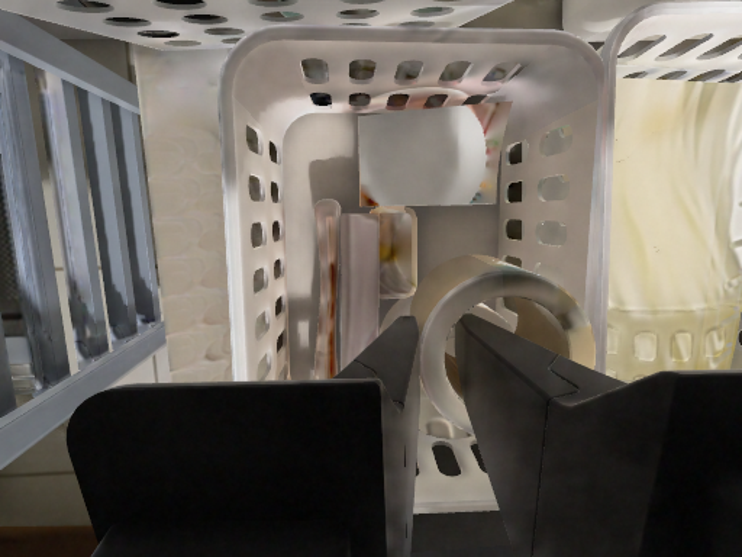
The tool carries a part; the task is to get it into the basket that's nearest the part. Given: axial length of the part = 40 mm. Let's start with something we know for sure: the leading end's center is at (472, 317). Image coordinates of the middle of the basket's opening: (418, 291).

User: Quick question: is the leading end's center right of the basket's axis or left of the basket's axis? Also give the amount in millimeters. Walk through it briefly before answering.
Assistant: Leading end at (472, 317), basket at (418, 291)
Gap along the axis ≈ 7.7 mm
Pushed straight in, it lands at (466, 312)
Its miss has a component of 48.7 px right
Scale that way ≈ 3.01 px/mm
Offset = 48.7 / 3.01 = 16.2 mm
Answer: 16.2 mm right
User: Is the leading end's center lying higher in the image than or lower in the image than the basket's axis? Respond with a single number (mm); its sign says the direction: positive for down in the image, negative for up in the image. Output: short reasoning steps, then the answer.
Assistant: Leading end at (472, 317), basket at (418, 291)
Gap along the axis ≈ 7.7 mm
Pushed straight in, it lands at (466, 312)
Its miss has a component of 21.9 px down in the image
Scale that way ≈ 2.99 px/mm
Offset = 21.9 / 2.99 = 7.3 mm
Answer: 7.3
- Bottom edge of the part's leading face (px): (470, 378)
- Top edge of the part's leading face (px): (474, 254)
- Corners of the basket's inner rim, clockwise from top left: (227, 36), (606, 43), (574, 499), (249, 511)
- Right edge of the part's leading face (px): (536, 318)
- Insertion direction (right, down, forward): [-0.06, -0.15, 0.99]
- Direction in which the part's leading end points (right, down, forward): [0.03, -0.14, 0.99]
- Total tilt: 5°
